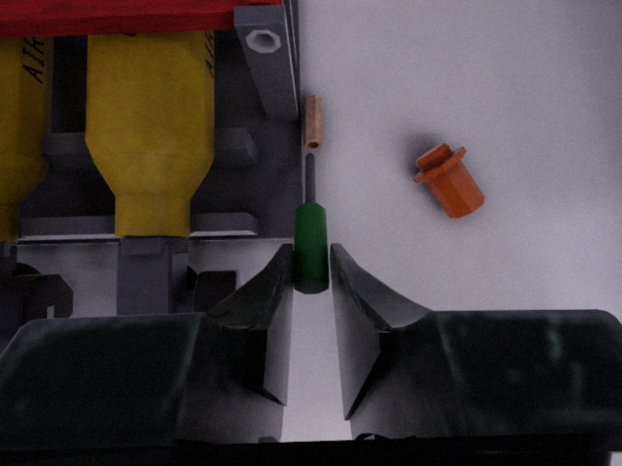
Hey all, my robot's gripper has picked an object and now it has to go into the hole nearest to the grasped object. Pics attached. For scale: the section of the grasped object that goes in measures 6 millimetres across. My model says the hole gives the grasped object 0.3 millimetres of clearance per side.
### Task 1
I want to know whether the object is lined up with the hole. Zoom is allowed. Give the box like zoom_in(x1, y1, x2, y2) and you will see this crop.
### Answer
zoom_in(270, 120, 370, 220)
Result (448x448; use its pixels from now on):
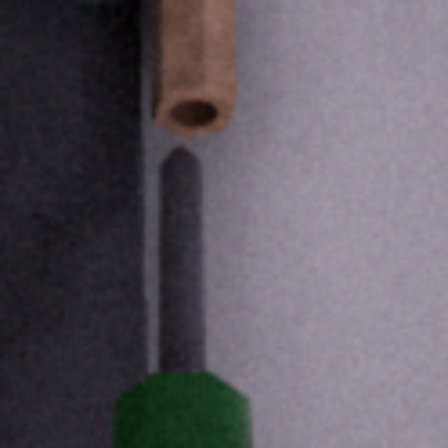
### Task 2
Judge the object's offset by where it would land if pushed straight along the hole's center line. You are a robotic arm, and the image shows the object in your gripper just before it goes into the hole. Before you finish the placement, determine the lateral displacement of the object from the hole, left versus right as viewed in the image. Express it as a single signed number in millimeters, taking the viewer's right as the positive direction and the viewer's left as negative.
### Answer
-1.9 mm
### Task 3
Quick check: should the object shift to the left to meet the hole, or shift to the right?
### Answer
It should shift to the right.
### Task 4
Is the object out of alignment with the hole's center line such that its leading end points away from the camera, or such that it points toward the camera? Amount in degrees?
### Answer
away, 21°
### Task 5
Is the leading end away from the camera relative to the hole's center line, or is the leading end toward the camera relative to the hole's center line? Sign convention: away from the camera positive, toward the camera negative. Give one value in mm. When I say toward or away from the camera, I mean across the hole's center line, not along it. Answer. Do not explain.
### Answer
1.9
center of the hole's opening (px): (193, 113)
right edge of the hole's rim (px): (217, 113)
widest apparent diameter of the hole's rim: 47 px
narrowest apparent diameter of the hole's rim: 27 px
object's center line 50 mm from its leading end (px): (183, 416)
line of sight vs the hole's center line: 57°
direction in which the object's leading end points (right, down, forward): [-0.01, -0.79, 0.62]
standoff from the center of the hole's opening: 5.0 mm
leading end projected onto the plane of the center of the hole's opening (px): (180, 121)
